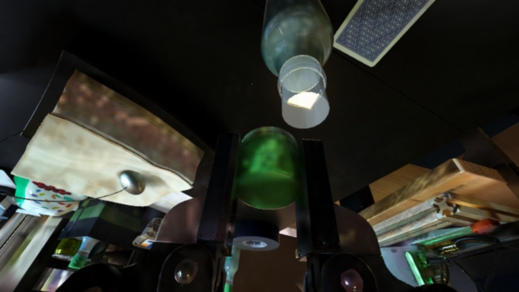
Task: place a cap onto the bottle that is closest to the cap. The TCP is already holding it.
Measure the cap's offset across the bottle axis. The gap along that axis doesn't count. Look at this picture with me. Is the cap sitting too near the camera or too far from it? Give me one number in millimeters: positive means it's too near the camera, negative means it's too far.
-7.1 mm

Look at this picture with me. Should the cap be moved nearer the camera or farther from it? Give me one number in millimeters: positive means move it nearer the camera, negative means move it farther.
+7.1 mm

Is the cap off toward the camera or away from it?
away

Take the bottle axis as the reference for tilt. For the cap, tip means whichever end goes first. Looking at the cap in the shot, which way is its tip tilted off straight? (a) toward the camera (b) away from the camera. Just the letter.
b

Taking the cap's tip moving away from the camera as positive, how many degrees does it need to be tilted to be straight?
-8°

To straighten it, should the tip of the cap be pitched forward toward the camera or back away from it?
The tip should be pitched forward toward the camera.

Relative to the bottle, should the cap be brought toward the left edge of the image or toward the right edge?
It should be brought toward the right edge.

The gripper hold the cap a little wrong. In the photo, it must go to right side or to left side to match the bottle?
Right side

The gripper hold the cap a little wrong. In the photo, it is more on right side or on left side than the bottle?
Left side
